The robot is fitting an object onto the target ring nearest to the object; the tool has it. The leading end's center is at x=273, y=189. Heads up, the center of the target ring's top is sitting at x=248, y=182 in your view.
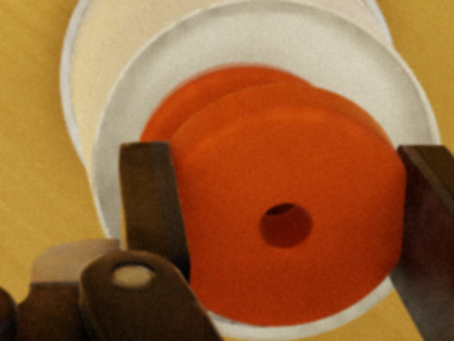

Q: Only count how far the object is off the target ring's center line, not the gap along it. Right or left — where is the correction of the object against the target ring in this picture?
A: Left
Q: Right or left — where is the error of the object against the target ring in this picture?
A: Right
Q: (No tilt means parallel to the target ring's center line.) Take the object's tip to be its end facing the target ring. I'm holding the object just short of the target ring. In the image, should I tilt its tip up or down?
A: Down
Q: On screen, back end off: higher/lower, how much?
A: Lower, 19.1°
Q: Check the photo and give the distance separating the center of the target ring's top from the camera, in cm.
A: 18.7 cm
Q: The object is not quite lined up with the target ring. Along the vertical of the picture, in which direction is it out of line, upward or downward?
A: Upward
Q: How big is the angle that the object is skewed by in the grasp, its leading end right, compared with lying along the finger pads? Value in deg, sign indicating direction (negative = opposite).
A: -0.2
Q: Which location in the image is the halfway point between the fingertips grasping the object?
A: x=275, y=197
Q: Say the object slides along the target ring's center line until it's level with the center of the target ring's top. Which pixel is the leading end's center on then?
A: x=266, y=172
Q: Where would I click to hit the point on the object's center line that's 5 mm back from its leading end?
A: x=279, y=208
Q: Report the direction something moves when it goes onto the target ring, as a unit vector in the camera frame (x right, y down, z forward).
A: [0.07, -0.08, 0.99]
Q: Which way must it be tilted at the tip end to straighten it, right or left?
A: right
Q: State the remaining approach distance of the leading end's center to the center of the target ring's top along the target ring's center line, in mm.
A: Hard to tell when looking along the axis: probably 0 to 14 mm. A look from the side would help.
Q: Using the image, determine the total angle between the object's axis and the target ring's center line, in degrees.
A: 19.7
